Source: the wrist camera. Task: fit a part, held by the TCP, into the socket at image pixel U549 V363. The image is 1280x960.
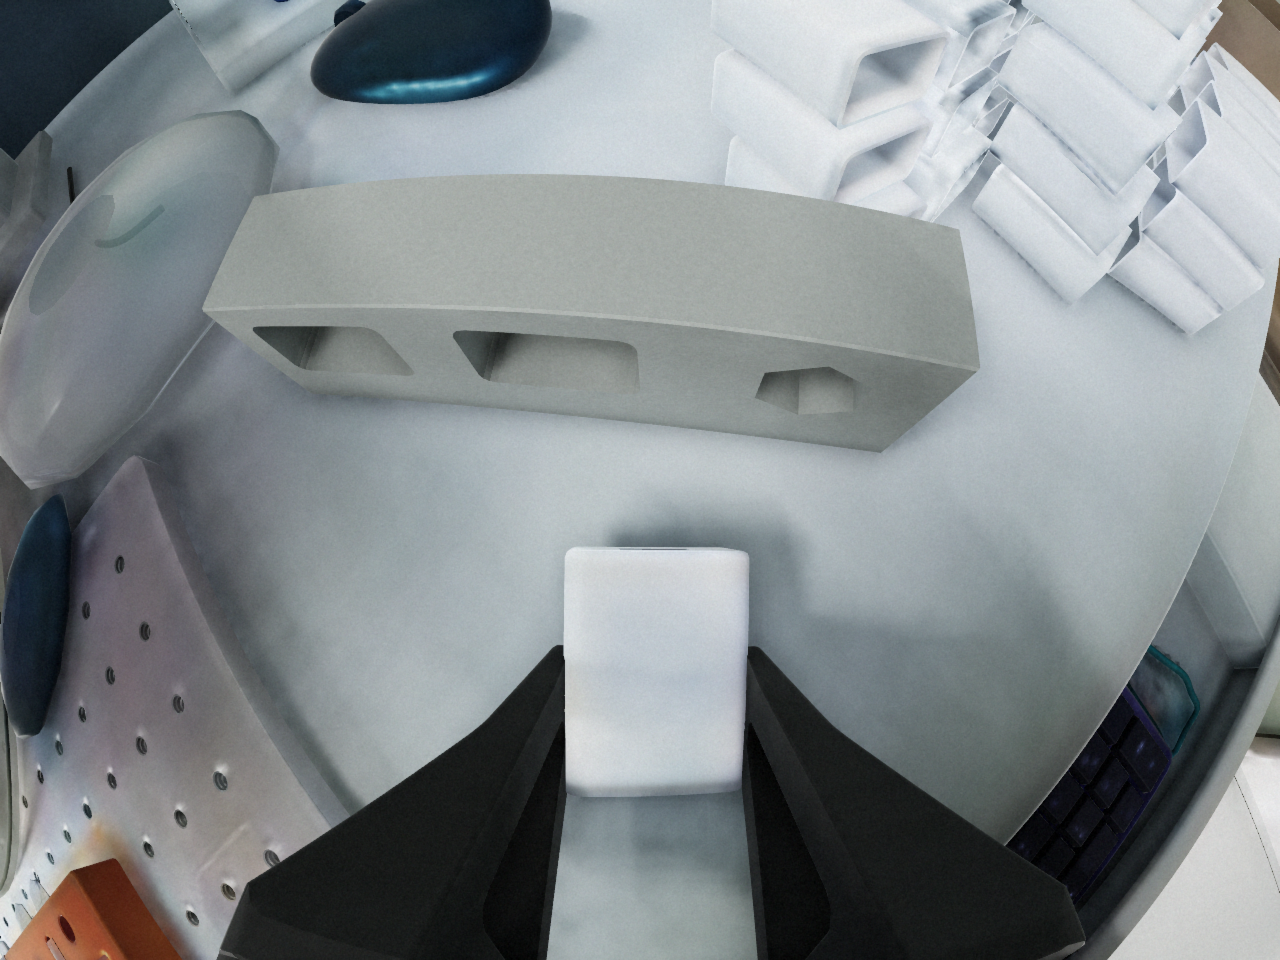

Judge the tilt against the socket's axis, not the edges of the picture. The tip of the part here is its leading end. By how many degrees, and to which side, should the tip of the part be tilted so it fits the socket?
8° to the right
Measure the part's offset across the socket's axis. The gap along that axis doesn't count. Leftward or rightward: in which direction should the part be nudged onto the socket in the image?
Leftward
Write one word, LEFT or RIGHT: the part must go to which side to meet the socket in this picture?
LEFT
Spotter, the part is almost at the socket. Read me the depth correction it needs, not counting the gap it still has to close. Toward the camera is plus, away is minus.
+5.5 mm
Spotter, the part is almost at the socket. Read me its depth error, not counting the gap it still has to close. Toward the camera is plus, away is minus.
-5.5 mm
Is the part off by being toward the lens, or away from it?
Away from the lens, 5.5 mm.
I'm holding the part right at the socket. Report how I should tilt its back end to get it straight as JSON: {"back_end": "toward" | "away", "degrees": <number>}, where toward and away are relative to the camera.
{"back_end": "toward", "degrees": 9}
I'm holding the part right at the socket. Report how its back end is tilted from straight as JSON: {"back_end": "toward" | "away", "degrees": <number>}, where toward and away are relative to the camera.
{"back_end": "away", "degrees": 9}
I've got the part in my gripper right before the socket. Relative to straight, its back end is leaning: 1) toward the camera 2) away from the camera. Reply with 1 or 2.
2
